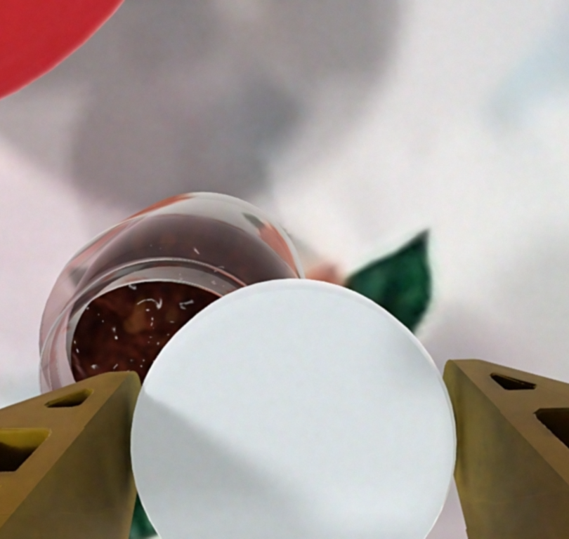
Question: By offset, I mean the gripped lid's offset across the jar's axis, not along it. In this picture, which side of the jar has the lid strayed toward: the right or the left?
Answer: It has strayed toward the right.
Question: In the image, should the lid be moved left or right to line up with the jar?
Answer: Left
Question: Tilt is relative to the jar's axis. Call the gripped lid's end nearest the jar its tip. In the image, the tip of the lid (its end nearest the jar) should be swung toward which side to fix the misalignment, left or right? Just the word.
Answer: left
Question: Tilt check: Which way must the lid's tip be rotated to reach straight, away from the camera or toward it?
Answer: The tip must be rotated 13.5° toward the camera.
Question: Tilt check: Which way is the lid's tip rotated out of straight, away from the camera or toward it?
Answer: The tip is rotated 13.5° away from the camera.
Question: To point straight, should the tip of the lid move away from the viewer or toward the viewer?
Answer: toward
